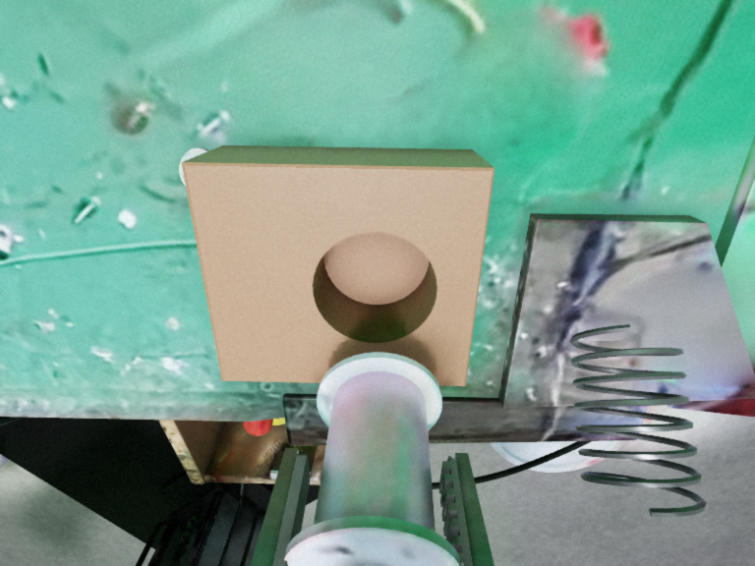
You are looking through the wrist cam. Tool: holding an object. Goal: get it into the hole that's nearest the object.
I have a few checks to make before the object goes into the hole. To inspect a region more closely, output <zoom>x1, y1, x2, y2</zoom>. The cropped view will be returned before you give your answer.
<zoom>110, 106, 570, 566</zoom>
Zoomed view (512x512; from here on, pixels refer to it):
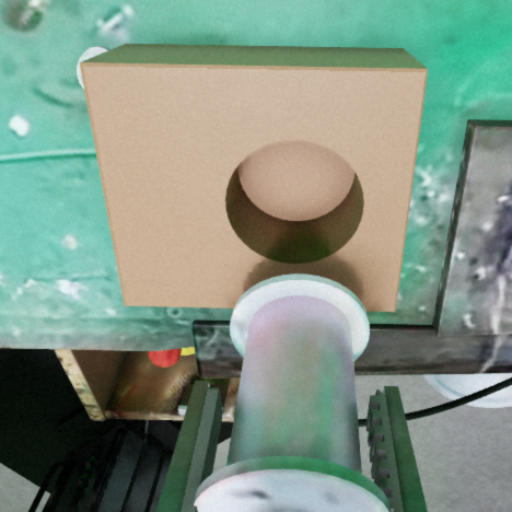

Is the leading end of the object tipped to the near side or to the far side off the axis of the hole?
near side

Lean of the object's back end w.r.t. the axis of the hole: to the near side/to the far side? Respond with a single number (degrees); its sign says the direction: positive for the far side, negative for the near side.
5.2

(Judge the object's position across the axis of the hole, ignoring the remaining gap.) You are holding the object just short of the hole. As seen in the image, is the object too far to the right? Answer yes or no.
Yes

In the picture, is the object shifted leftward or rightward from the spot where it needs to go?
It's shifted rightward.

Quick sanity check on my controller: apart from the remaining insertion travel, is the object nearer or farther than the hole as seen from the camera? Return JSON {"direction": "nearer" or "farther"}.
{"direction": "farther"}

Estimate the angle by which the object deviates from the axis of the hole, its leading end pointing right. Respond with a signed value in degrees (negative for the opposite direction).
0.4

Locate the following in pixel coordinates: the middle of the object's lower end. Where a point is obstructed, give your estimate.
(299, 326)

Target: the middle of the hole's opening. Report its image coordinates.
(294, 205)

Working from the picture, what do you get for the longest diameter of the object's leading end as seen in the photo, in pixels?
137

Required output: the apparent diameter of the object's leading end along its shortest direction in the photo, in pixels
98

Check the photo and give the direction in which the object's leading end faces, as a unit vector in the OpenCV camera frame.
[0.03, -0.52, 0.86]

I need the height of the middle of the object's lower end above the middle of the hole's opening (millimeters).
19

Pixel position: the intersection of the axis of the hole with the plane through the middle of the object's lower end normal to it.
(292, 237)

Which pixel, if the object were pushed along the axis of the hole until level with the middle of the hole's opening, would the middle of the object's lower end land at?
(300, 287)

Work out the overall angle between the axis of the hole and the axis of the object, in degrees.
5.2
